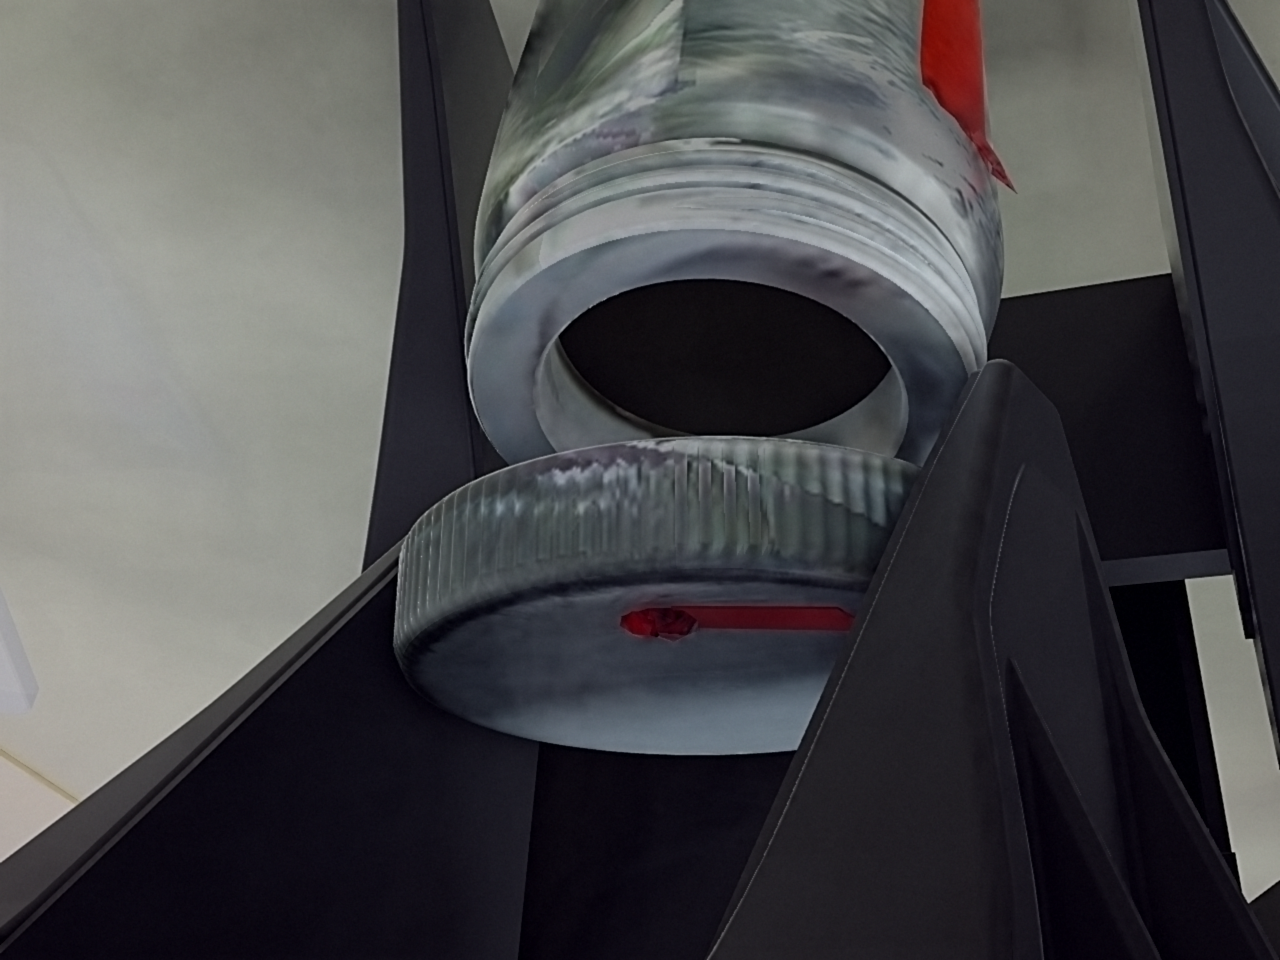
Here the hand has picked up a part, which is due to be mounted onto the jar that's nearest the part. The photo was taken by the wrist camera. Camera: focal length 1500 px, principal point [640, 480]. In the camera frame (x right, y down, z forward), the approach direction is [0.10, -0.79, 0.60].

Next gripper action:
Tilt the part's tail end 6 degrees left and 13 degrees toward the camera, pivoting on its leading end. Move the part 7 mm toward the camera. Then guide it straight on.
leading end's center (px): [705, 565]
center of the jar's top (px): [718, 413]
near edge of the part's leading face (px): [726, 431]
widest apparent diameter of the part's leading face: 612 px
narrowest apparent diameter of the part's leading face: 226 px
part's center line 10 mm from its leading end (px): [707, 675]
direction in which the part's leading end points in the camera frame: [0.00, -0.91, 0.41]
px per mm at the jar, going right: 11.4
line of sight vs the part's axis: 69 degrees
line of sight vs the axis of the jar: 50 degrees
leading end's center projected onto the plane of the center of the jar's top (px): [714, 461]
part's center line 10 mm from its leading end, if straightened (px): [695, 664]
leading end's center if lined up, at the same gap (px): [708, 518]
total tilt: 14 degrees
